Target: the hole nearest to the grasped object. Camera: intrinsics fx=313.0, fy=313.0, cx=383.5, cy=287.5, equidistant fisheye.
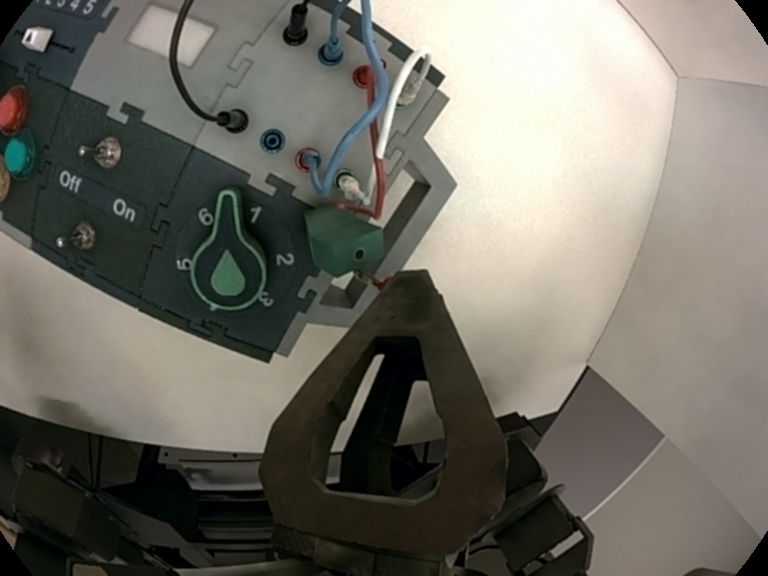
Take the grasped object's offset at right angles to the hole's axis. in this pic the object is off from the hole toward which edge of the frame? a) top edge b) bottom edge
b

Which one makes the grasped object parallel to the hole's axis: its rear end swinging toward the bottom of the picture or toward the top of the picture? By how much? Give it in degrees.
1° up
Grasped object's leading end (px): (354, 271)
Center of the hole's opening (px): (359, 254)
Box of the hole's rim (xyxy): [354, 248, 364, 260]
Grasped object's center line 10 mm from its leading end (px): (371, 281)
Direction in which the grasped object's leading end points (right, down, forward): [-0.70, -0.41, 0.58]
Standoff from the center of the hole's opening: 2 mm
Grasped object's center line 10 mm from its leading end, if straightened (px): (371, 280)
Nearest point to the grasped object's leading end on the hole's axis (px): (362, 256)
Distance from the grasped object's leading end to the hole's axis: 7 mm
